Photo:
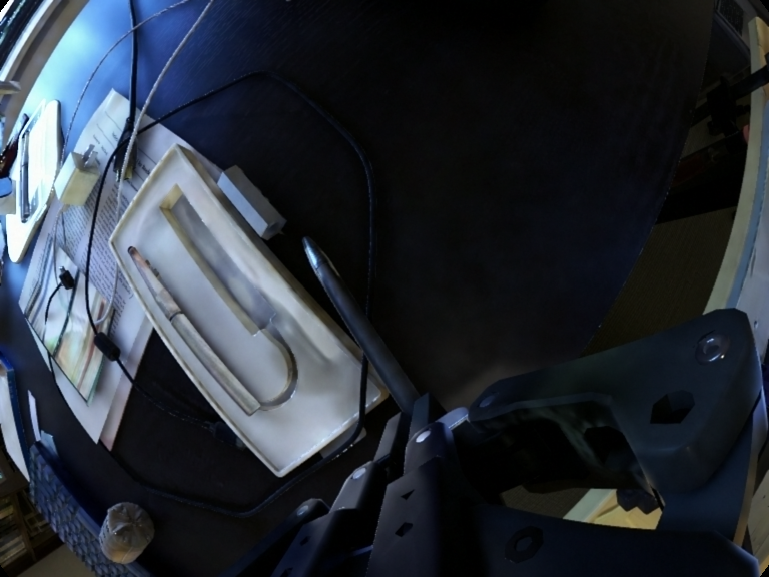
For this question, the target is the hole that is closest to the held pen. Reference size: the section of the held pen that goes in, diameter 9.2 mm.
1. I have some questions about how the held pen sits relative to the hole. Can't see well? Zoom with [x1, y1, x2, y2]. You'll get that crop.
[240, 170, 360, 290]
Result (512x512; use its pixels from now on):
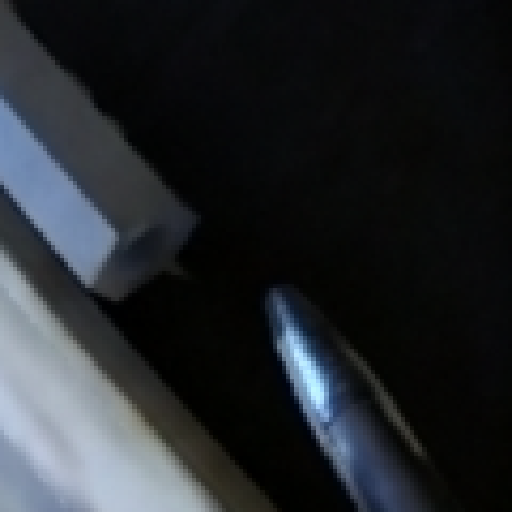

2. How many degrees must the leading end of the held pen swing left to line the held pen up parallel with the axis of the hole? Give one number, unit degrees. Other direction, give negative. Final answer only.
+9

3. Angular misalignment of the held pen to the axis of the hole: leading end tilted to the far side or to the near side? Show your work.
If it were straight, the held pen would be seen about 71° from end-on
It's seen about 51° from end-on
Its rear end leans 71 - 51 = 20° to the near side, so its leading end points to the far side
Answer: Far side

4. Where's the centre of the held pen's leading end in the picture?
(280, 297)

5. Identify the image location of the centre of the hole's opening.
(145, 252)

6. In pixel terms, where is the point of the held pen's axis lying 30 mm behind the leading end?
(394, 483)

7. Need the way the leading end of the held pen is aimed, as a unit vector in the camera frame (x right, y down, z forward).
[-0.53, -0.74, 0.41]

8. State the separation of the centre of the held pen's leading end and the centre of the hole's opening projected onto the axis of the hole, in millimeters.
16.0 mm

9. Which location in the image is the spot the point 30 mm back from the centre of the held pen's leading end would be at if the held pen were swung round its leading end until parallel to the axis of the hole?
(449, 481)

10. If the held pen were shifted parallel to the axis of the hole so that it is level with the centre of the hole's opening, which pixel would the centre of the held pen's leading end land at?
(198, 206)

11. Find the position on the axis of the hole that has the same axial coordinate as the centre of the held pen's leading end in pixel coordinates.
(226, 344)
